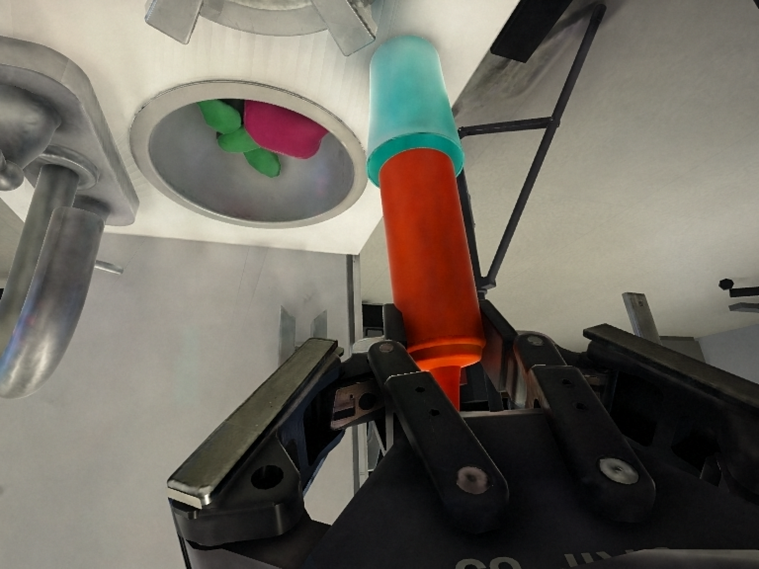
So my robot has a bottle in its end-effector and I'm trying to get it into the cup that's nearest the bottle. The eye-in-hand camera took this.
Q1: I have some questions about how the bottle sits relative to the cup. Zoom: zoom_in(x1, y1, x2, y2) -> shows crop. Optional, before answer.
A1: zoom_in(200, 0, 640, 440)
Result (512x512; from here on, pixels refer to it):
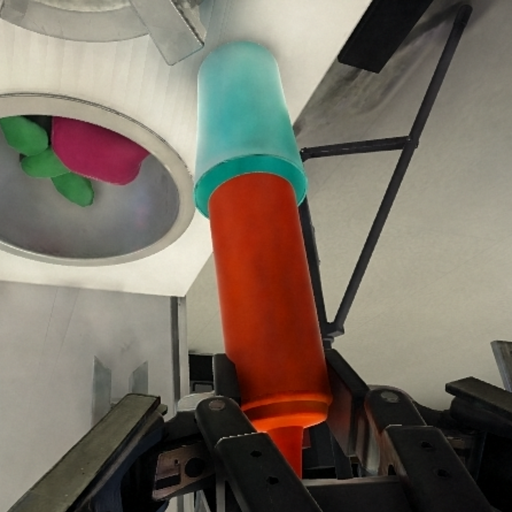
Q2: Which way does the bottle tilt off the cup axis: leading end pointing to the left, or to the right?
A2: left
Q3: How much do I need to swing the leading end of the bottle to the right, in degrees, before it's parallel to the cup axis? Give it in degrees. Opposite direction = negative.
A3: 2
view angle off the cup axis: 53 deg
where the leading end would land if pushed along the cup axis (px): [249, 188]
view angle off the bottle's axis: 53 deg
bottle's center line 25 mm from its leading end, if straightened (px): [256, 253]
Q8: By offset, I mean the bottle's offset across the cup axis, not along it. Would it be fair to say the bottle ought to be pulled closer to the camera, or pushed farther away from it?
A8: pushed
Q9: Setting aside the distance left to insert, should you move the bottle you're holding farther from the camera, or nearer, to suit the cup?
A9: Farther
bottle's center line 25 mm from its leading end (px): [258, 252]
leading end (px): [250, 200]
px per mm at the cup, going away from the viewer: 1.5
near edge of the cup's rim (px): [246, 156]
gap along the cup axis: 5.8 mm
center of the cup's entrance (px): [250, 195]
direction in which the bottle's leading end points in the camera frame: [-0.09, -0.93, 0.37]
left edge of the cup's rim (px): [196, 202]
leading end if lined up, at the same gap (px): [251, 206]
